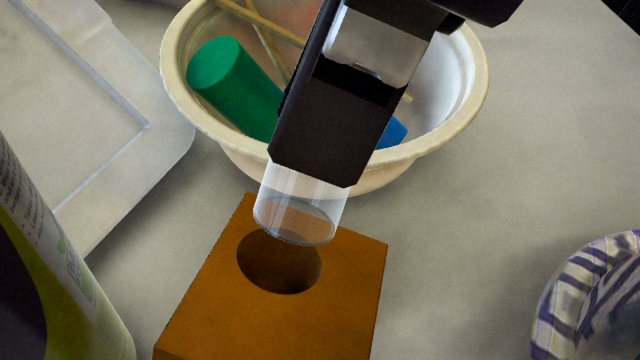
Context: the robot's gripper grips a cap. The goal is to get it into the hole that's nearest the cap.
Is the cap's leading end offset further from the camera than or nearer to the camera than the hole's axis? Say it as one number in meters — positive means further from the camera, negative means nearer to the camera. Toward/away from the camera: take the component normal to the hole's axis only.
+0.002
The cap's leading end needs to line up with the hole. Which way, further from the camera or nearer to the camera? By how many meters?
0.002 m nearer
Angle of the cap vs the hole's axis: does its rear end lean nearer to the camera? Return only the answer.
No
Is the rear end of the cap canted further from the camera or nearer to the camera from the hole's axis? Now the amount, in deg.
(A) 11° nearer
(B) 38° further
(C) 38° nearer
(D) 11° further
D
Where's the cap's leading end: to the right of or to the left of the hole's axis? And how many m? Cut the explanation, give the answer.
0.000 m
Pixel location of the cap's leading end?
[294, 219]
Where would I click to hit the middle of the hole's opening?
[279, 258]
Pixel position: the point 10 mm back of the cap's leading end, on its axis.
[304, 188]
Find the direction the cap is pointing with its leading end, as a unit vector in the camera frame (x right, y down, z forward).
[-0.29, 0.85, 0.43]
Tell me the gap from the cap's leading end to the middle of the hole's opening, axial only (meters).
0.014
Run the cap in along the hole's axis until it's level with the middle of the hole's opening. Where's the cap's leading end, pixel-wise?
[283, 253]
